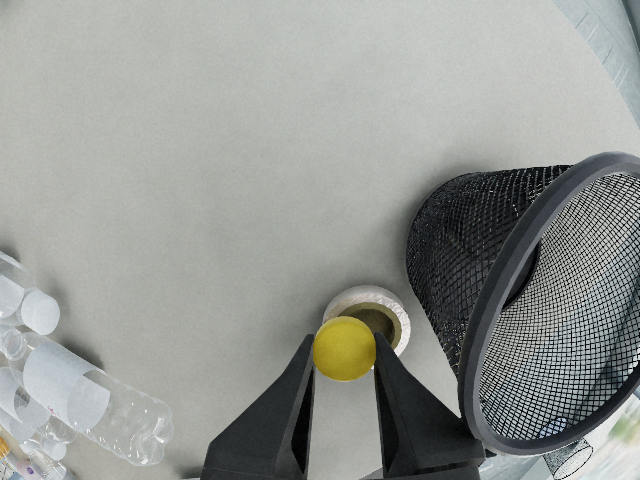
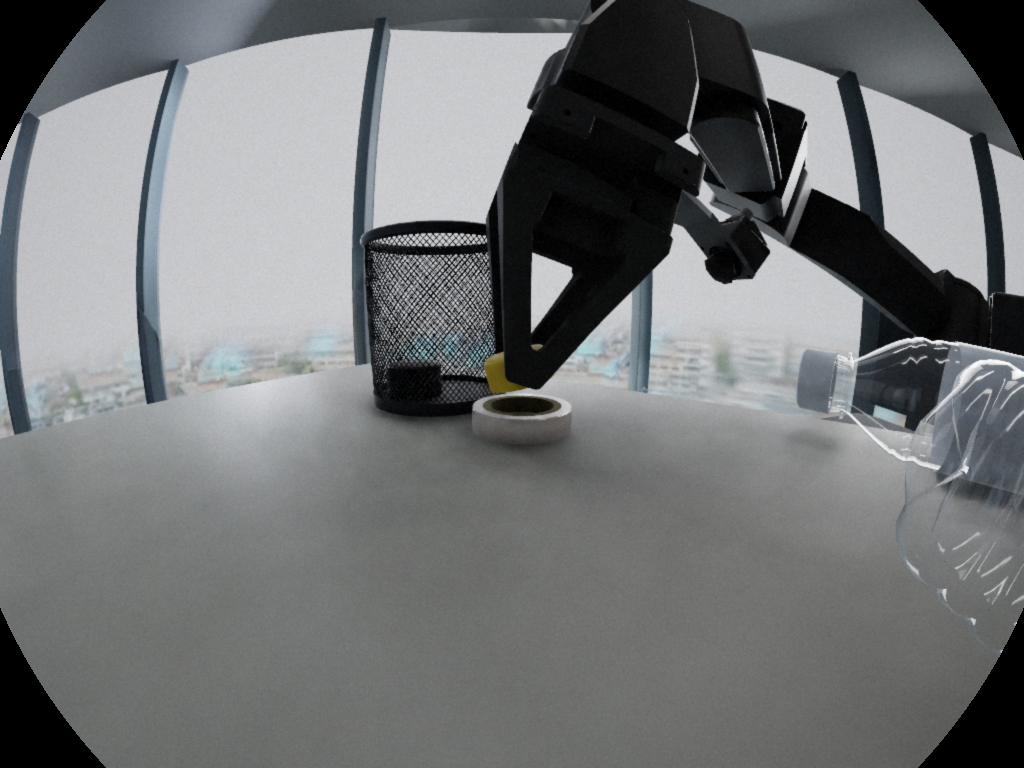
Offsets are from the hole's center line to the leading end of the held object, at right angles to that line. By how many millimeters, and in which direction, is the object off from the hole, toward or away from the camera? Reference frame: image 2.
11.8 mm toward the camera

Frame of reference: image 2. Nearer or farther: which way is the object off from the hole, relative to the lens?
Nearer

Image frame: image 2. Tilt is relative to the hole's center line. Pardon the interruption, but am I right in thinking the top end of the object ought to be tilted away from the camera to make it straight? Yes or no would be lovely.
Yes

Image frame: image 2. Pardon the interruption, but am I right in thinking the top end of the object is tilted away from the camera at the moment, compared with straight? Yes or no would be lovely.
No

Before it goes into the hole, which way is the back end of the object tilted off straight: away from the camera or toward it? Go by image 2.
The back end is tilted 2° toward the camera.

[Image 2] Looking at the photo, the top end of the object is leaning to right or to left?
left
